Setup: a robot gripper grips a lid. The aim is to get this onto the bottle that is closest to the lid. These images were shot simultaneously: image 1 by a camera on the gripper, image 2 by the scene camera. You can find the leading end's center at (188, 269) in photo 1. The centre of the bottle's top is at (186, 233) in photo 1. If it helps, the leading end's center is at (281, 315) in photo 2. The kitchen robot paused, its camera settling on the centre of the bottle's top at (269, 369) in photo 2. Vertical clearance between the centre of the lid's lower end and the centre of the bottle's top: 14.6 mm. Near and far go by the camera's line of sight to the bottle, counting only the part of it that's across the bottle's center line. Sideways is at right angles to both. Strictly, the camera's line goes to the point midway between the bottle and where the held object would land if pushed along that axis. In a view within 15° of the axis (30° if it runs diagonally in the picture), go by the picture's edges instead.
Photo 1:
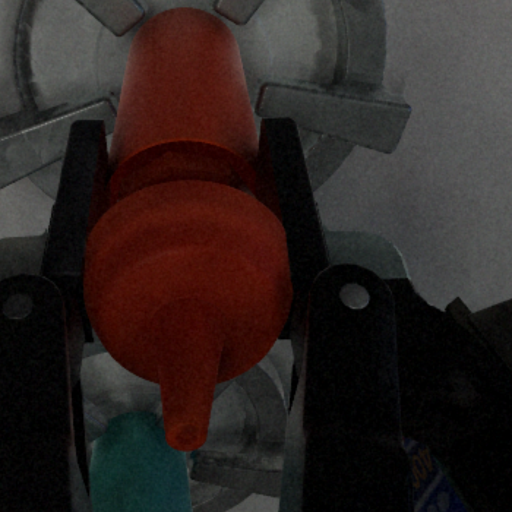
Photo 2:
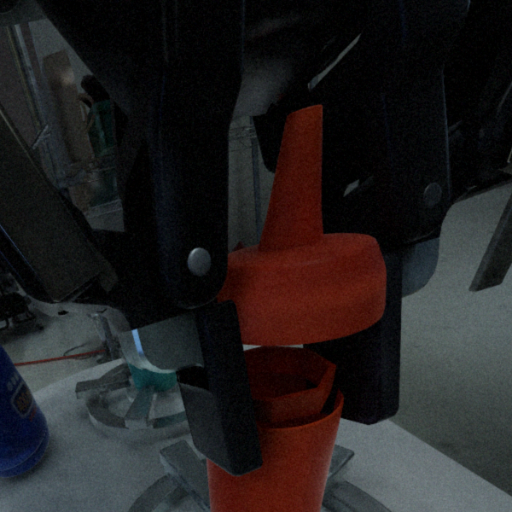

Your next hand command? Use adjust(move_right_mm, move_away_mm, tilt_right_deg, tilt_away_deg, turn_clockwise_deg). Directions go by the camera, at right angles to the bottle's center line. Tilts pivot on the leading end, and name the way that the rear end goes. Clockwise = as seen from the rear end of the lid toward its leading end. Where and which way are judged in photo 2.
adjust(-1.9, 1.9, -1, 0, 0)
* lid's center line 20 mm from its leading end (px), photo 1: (192, 358)
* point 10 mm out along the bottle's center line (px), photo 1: (188, 265)
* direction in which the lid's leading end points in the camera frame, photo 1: [-0.04, -0.44, 0.90]
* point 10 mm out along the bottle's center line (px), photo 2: (271, 332)
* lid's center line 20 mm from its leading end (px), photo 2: (292, 204)
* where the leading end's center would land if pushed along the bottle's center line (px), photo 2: (276, 373)
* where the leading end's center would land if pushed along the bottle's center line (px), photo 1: (184, 221)
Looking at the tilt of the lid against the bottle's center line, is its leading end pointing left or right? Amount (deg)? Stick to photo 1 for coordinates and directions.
1° right
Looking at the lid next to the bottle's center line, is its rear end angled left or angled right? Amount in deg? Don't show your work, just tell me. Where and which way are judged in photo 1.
1° left
